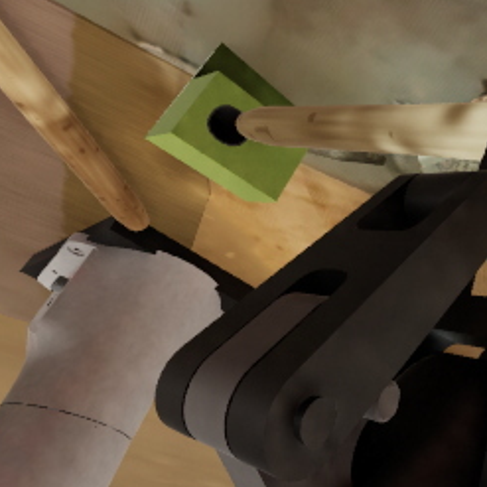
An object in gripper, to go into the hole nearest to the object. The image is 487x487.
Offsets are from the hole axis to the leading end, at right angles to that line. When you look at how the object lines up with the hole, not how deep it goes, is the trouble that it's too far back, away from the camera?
No
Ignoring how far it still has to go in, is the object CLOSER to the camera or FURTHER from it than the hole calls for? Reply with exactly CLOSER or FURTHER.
CLOSER
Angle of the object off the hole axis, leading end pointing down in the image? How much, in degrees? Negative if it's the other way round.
-5
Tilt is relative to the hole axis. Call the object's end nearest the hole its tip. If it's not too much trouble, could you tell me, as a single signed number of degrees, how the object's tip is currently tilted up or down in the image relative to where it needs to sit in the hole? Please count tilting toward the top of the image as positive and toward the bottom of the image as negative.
+5°
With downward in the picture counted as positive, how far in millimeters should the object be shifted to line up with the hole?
-1.8 mm
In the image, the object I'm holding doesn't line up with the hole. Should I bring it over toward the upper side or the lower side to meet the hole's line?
upper
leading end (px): (250, 125)
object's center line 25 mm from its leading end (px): (275, 126)
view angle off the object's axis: 27°
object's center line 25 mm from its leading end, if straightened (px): (275, 121)
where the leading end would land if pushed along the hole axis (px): (218, 131)
